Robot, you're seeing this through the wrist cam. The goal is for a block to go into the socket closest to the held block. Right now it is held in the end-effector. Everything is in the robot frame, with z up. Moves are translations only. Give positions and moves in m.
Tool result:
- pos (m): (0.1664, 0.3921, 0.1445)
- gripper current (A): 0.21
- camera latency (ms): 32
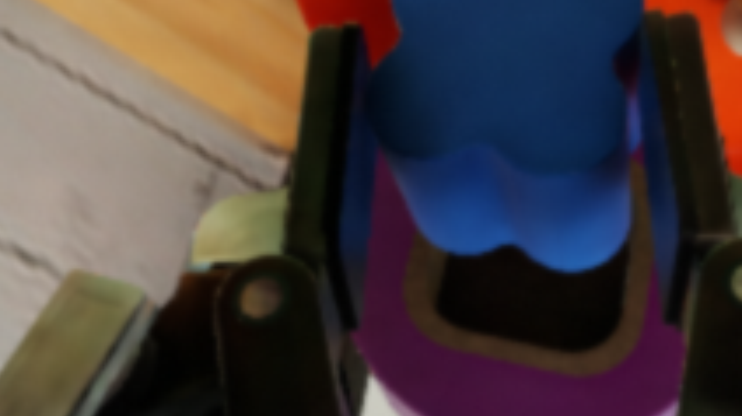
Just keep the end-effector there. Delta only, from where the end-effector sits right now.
(0.0000, 0.0000, 0.0000)
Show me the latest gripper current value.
0.21 A
